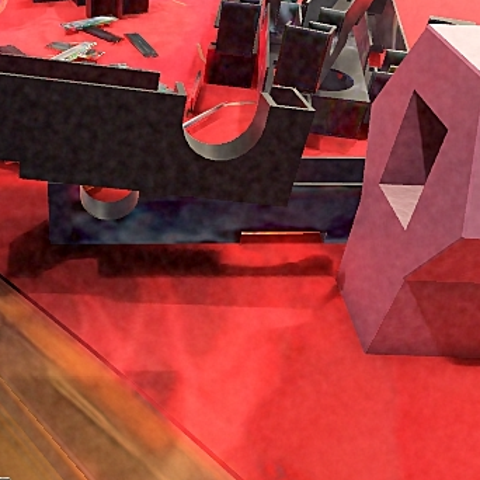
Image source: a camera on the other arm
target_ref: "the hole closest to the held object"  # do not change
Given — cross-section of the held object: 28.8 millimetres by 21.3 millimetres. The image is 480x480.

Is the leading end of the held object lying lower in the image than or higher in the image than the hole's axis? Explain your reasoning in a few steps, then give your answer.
Leading end at (291,147), hole at (409,160)
Gap along the axis ≈ 35.8 mm
Pushed straight in, it lands at (412,151)
Its miss has a component of 8.3 px toward the top of the picture
Scale that way ≈ 3.47 px/mm
Offset = 8.3 / 3.47 = 2.4 mm
=> higher

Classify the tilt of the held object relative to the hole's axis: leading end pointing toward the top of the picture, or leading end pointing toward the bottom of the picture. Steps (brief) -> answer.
Leading end at (291,147)
50 mm back along its center line: (122,128)
If it were straight, that would be at (121,140)
The difference has a component of 12.5 px toward the top of the picture
At about 3.52 px/mm, that's 12.5 / 3.52 = 3.6 mm
Its back end leans asin(3.6 / 50) = 4° that way, so its leading end points toward the bottom of the picture
=> down

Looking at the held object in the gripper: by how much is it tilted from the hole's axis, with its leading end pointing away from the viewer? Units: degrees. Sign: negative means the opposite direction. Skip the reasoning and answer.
3

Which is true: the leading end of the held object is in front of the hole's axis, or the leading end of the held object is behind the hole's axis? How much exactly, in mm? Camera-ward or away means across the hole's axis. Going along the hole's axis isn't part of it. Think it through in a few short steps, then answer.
Leading end at (291,147), hole at (409,160)
Gap along the axis ≈ 35.8 mm
Pushed straight in, it lands at (412,151)
Its miss has a component of 1.2 px toward the viewer
Scale that way ≈ 1.61 px/mm
Offset = 1.2 / 1.61 = 0.7 mm
=> in front, 0.7 mm

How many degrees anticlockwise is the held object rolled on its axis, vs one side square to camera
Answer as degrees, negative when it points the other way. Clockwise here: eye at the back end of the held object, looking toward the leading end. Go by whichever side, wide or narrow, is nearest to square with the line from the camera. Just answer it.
-19

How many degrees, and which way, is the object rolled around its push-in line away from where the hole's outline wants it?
8° counterclockwise.

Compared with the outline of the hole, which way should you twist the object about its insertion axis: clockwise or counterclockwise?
Twist it clockwise.
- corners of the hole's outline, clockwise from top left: (414,88), (448,129), (405,230), (378,184)
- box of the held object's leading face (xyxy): [270, 88, 315, 207]
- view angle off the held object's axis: 72 degrees
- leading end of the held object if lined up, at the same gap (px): (289,155)
